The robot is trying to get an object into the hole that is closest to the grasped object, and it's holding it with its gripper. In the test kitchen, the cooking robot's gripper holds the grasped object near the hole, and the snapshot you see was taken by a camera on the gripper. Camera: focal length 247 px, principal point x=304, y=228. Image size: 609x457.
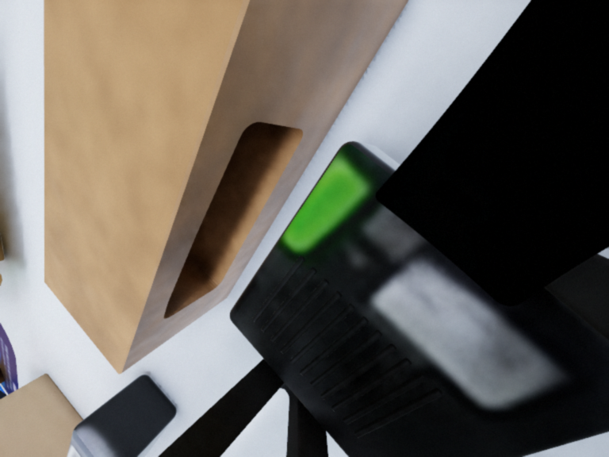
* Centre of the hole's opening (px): x=227, y=234
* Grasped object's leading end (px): x=289, y=237
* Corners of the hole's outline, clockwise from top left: x=244, y=119, x=306, y=130, x=219, y=285, x=159, y=323
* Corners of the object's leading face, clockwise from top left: x=343, y=136, x=368, y=142, x=262, y=289, x=224, y=315
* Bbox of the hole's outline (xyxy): [159, 119, 306, 323]
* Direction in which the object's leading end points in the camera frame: [-0.71, -0.66, 0.22]
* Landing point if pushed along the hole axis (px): x=253, y=205

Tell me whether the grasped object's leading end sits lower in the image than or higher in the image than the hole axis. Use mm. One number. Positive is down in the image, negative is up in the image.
-12.5

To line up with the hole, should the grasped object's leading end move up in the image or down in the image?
Down

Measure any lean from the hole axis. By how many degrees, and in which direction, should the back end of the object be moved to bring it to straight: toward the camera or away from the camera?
2°, away from the camera

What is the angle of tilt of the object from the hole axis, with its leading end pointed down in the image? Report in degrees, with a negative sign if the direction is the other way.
-2

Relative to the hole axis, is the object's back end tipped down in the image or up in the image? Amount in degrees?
Down, 2°
